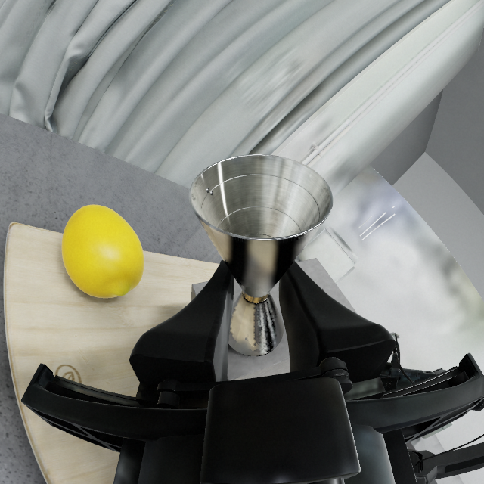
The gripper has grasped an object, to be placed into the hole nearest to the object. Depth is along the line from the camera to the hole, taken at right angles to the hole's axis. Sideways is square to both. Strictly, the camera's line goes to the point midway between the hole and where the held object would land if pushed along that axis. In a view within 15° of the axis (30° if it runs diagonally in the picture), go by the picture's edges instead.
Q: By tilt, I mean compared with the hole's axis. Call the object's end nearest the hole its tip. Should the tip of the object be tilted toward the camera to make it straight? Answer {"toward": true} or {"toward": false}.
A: {"toward": true}

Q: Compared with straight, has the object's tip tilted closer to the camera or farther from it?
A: Farther from the camera.

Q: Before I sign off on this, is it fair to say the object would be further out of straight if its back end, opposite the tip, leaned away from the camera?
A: No

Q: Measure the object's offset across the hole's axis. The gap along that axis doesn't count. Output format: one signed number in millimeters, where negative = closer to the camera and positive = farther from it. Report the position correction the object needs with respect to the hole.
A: 1.9

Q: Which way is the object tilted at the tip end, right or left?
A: Right

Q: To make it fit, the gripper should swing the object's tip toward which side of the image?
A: Left
